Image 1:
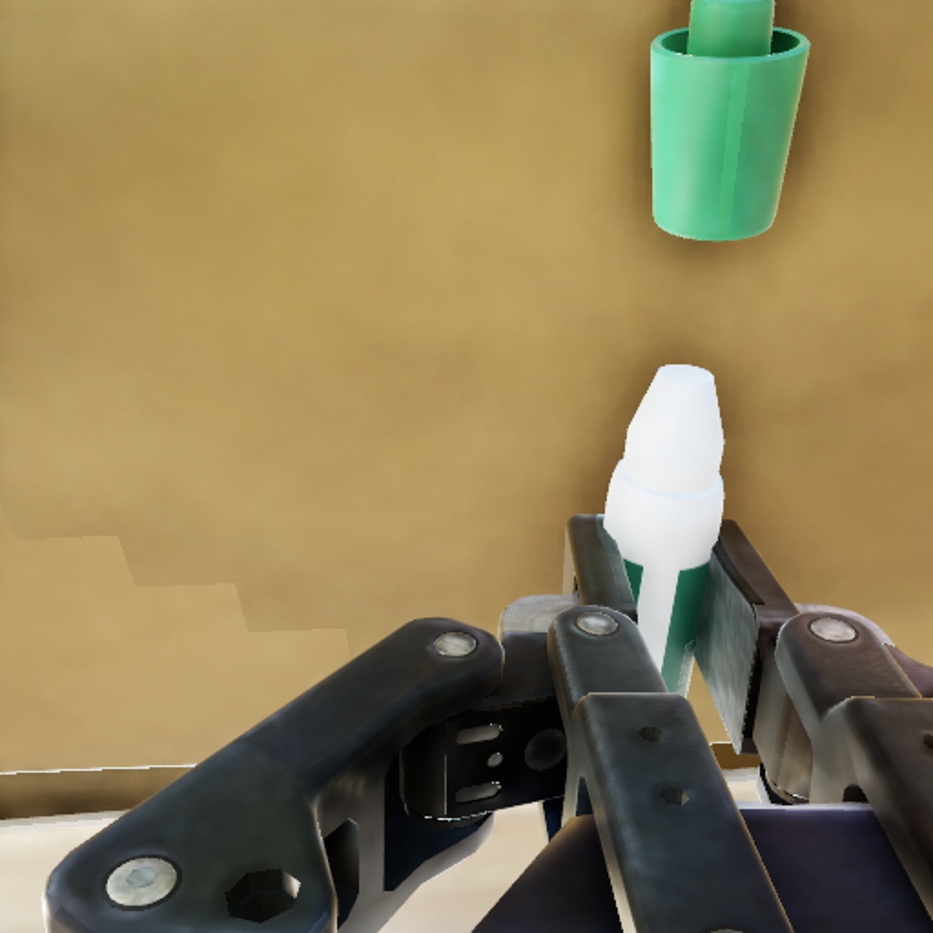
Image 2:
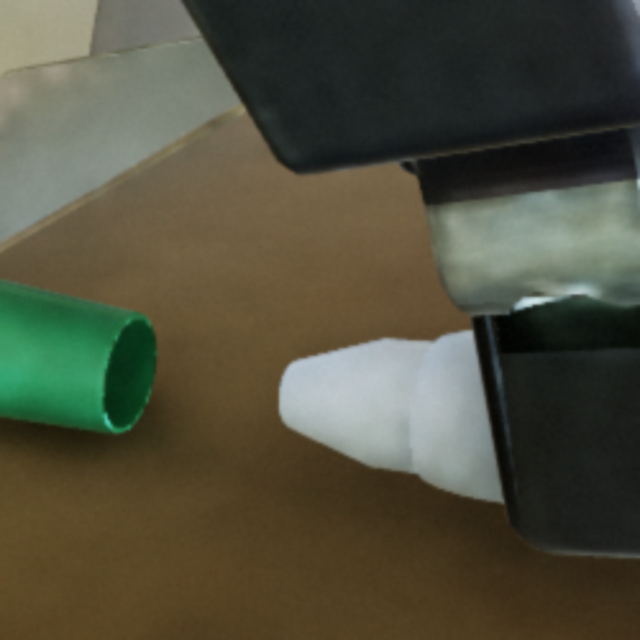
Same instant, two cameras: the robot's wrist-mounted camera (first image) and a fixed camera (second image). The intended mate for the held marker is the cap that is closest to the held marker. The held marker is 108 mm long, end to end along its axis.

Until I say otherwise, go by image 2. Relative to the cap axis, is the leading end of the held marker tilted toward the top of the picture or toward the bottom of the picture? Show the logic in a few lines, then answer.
Leading end at [295, 393]
10 mm back along its center line: [380, 403]
If it were straight, that would be at [383, 410]
The difference has a component of 6.9 px toward the top of the picture
At about 8.94 px/mm, that's 6.9 / 8.94 = 0.8 mm
Its rear end leans asin(0.8 / 10) = 5° that way, so its leading end points toward the bottom of the picture
Answer: down

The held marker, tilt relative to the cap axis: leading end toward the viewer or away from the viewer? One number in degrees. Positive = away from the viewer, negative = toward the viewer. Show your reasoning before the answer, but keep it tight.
If it were straight, the held marker would be seen about 73° from end-on
It's seen about 64° from end-on
Its rear end leans 73 - 64 = 9° toward the viewer, so its leading end points away from the viewer
Answer: 9

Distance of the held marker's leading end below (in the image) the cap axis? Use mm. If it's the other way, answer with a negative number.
-1.5

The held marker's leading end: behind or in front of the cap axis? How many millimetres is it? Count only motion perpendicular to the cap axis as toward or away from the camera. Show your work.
Image 2: leading end at [295, 393], cap at [130, 374]
Image 1: leading end at [685, 374], cap at [713, 218]
Let g be the gap along the axis, d the offset away from image 2's camera, and s the offset downward in image 2
s ≈ -1.5 mm
In image 2 it looks 19.1 mm out along the axis: 0.91 g + 0.41 d = 19.1
In image 1 it looks -1.8 mm across the axis (right is positive): 0.77 d - 0.63 s = -1.8
Solving: g = 22.6 mm, d = -3.6 mm
Answer: in front, 3.6 mm
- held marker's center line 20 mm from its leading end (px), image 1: [666, 493]
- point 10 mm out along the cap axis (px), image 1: [706, 286]
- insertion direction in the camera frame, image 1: [-0.05, -0.82, -0.57]
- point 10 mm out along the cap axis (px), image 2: [202, 388]
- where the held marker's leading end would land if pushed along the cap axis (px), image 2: [120, 360]
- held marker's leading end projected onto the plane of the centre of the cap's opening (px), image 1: [698, 227]
